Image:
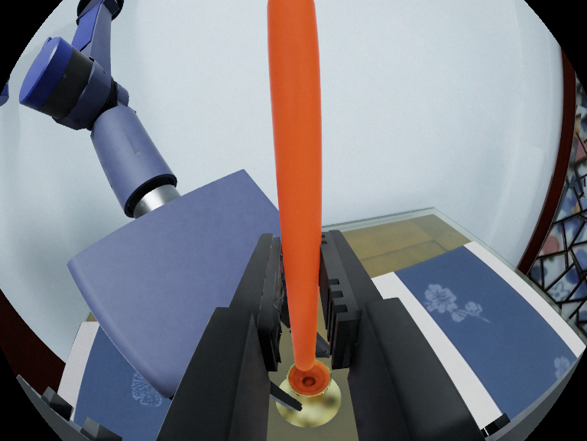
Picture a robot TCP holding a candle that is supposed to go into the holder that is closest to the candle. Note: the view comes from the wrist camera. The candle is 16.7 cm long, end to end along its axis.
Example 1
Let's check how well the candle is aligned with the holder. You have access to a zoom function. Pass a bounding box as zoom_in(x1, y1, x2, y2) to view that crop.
zoom_in(230, 321, 350, 441)
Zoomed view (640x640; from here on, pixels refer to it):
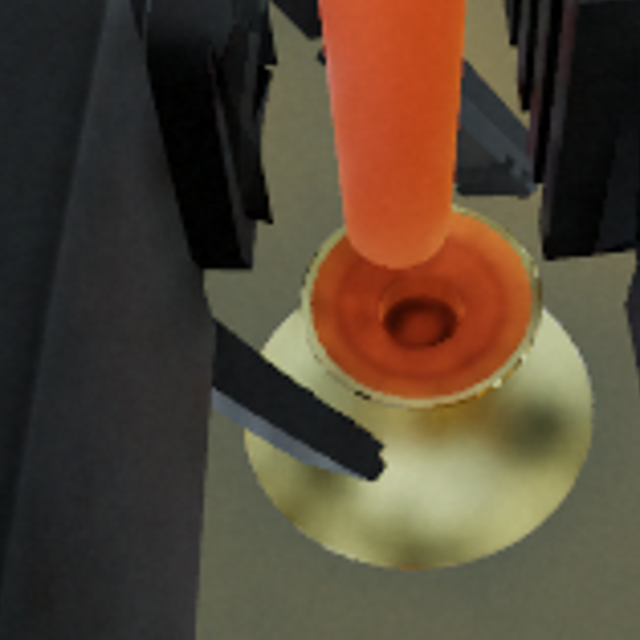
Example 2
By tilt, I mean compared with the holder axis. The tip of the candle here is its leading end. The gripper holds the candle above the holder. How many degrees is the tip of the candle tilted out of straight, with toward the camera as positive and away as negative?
-4°
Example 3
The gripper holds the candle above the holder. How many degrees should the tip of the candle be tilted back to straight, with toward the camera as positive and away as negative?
+4°
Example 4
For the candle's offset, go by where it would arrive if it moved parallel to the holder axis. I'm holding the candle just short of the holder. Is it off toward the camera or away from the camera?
It's off toward the camera.
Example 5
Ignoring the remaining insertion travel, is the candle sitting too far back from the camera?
No.
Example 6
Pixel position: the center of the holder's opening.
[421, 300]
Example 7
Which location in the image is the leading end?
[397, 224]
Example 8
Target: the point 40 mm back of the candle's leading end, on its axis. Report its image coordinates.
[394, 67]
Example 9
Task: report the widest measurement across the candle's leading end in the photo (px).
104 px
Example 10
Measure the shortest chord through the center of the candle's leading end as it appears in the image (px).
90 px
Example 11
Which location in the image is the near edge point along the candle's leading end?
[397, 270]
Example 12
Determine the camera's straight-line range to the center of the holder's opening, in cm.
18.4 cm
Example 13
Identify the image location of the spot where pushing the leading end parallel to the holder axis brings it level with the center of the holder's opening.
[400, 340]
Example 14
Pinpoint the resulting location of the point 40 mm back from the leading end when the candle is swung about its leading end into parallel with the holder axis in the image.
[392, 42]
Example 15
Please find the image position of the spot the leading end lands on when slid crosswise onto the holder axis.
[423, 175]
